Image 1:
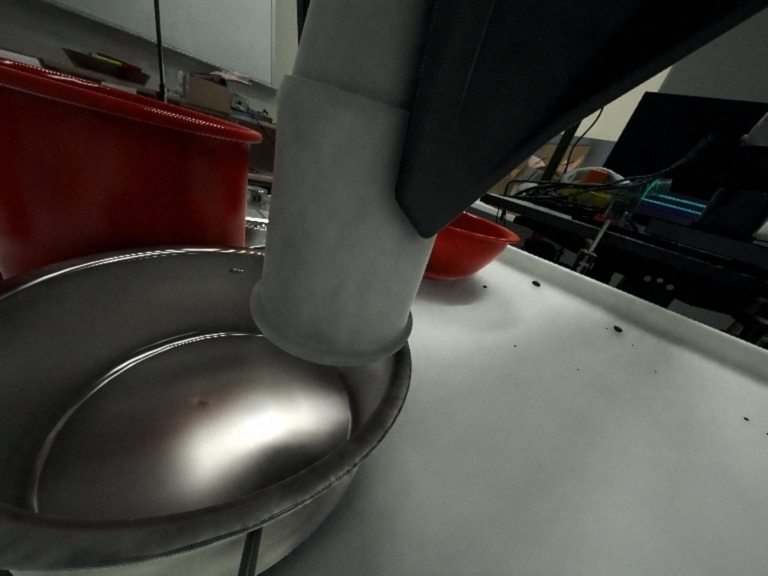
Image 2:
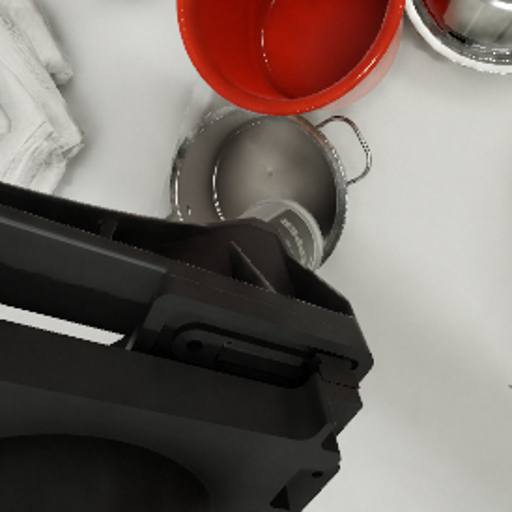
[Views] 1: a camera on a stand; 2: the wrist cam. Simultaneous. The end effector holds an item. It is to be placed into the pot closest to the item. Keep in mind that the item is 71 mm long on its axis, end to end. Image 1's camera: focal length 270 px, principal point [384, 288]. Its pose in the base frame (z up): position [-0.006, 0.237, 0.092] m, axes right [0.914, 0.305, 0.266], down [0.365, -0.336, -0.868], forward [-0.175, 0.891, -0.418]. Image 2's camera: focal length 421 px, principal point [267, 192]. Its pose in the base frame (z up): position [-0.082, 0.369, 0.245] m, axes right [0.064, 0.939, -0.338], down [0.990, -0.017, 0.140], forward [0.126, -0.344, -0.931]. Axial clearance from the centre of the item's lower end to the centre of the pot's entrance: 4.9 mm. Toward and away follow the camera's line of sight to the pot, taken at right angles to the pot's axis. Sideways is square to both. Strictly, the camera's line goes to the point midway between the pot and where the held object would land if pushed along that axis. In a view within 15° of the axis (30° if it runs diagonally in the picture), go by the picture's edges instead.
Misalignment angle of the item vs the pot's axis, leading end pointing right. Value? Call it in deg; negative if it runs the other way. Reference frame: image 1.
1.0
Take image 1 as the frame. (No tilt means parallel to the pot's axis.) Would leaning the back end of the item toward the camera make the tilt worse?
Yes
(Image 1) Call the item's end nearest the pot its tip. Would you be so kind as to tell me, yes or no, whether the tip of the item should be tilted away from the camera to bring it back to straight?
No
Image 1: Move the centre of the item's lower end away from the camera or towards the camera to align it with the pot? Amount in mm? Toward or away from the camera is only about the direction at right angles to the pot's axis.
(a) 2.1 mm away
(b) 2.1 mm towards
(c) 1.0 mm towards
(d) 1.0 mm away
b
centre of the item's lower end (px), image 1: [336, 307]
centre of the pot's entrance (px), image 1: [236, 315]
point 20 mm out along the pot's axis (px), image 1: [239, 245]
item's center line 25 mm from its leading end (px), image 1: [354, 228]
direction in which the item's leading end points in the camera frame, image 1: [-0.27, 0.82, 0.50]
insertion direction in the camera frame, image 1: [-0.27, 0.87, 0.42]
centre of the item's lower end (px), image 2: [279, 241]
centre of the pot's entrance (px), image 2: [251, 198]
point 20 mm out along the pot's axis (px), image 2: [236, 205]
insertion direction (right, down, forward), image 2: [0.34, -0.14, 0.93]
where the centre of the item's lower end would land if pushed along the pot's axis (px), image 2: [282, 239]
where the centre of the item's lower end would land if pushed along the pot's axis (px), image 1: [333, 320]
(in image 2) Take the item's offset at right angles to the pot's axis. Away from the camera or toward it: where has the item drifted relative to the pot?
Toward it
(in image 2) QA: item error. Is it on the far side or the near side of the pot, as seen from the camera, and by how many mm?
Near side, 3.6 mm
